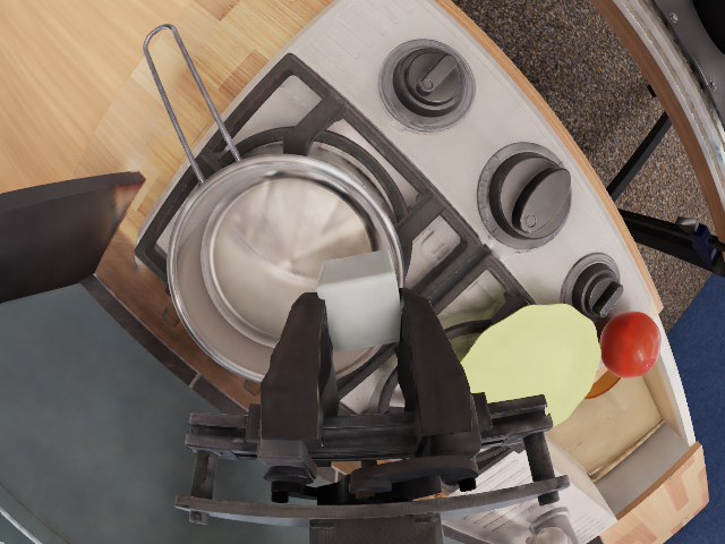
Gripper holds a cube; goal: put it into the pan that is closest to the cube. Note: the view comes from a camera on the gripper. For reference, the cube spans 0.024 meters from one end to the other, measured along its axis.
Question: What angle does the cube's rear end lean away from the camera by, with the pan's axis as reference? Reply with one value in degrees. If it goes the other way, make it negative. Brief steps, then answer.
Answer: If it were straight, the cube would be seen about 19° from end-on
It's seen about 21° from end-on
Its rear end leans 21 - 19 = 2° away from the camera, so its leading end points toward the camera
Answer: 2
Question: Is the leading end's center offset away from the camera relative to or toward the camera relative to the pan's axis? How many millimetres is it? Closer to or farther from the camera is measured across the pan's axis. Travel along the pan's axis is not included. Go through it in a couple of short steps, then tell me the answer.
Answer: Leading end at [361, 285], pan at [278, 283]
Gap along the axis ≈ 5.9 mm
Pushed straight in, it lands at [361, 280]
Its miss has a component of 26.7 px toward the camera
Scale that way ≈ 2.49 px/mm
Offset = 26.7 / 2.49 = 10.7 mm
Answer: Toward, 10.7 mm
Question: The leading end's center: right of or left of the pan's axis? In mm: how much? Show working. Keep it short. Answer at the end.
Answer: Leading end at [361, 285], pan at [278, 283]
Gap along the axis ≈ 5.9 mm
Pushed straight in, it lands at [361, 280]
Its miss has a component of 79.1 px right
Scale that way ≈ 2.64 px/mm
Offset = 79.1 / 2.64 = 30.0 mm
Answer: Right, 30.0 mm
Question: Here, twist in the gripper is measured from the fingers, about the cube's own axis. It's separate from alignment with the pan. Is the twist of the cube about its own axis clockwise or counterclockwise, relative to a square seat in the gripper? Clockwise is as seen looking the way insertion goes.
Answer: Counterclockwise
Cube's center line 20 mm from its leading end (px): [363, 308]
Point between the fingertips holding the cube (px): [363, 314]
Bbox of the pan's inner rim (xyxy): [174, 163, 396, 381]
